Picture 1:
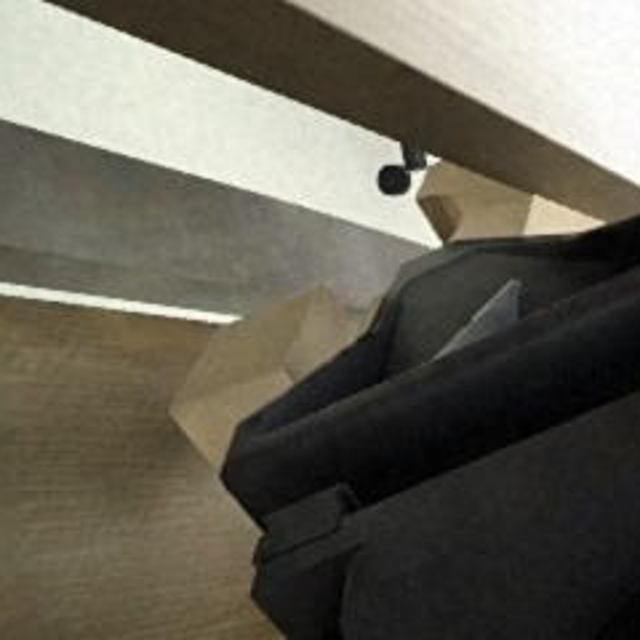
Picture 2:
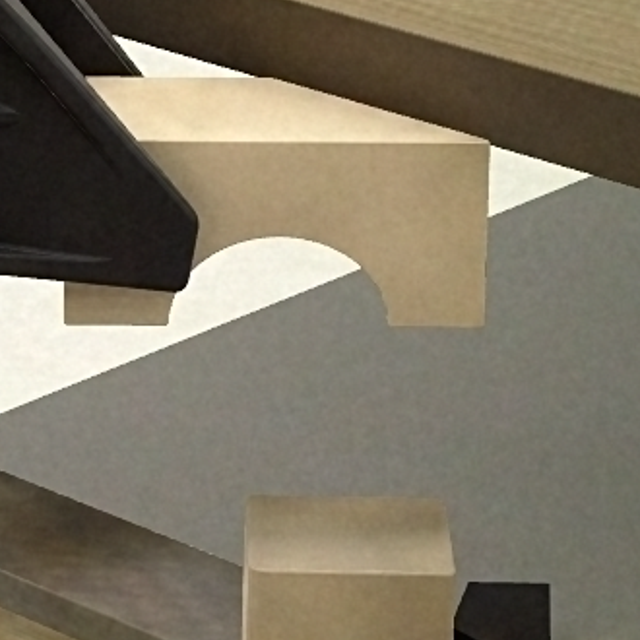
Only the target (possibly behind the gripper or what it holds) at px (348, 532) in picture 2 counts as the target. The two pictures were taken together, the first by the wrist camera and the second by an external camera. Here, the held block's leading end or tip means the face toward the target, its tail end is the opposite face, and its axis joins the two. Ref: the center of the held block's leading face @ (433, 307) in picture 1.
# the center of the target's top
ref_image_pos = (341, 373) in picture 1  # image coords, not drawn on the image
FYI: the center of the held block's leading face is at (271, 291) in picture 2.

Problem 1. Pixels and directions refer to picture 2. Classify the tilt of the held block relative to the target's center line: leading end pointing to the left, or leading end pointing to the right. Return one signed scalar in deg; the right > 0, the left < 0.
0

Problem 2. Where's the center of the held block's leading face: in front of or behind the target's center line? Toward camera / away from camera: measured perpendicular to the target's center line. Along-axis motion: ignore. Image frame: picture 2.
behind

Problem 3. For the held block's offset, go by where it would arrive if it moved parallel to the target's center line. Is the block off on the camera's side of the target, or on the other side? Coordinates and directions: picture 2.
the other side
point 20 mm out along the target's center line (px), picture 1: (422, 343)
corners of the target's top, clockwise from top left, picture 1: (324, 279), (393, 375), (359, 471), (281, 369)
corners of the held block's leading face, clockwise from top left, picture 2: (66, 255), (472, 258), (484, 328), (63, 325)
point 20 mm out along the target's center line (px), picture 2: (352, 408)
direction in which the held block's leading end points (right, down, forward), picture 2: [0.00, 0.93, 0.37]
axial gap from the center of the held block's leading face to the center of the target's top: 33.3 mm
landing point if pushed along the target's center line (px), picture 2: (266, 495)
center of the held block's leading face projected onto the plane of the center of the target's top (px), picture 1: (288, 361)

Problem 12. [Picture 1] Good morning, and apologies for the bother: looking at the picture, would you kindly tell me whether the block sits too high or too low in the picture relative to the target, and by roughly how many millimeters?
Too high, by 5.9 mm

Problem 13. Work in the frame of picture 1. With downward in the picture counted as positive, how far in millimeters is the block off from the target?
-5.9 mm
